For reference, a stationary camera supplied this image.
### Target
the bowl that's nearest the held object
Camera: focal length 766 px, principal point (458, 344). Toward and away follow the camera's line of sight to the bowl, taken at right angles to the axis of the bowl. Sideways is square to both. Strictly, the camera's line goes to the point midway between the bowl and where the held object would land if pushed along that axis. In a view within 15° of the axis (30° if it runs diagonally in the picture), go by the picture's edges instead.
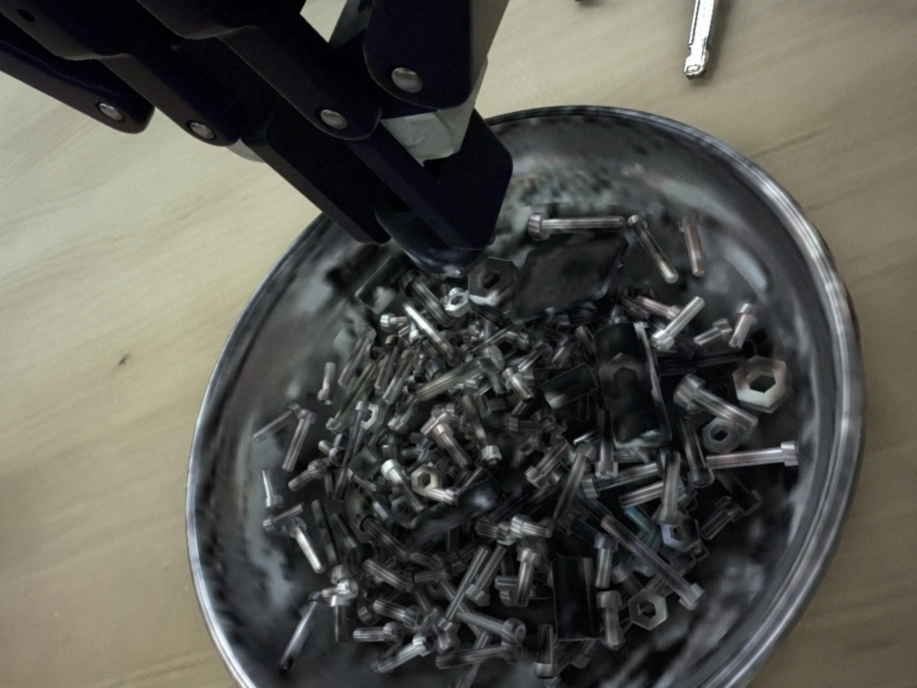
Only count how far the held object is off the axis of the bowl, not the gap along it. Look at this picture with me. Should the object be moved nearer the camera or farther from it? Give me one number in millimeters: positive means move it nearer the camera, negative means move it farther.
+25 mm
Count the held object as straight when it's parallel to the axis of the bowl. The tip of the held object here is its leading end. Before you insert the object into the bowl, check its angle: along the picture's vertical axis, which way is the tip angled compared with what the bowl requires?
Down
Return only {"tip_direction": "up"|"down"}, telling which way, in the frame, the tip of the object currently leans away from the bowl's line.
{"tip_direction": "down"}
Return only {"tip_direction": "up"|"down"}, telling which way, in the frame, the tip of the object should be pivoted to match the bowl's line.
{"tip_direction": "up"}
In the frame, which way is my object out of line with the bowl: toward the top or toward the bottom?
top
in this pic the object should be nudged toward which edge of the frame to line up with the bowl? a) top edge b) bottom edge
b
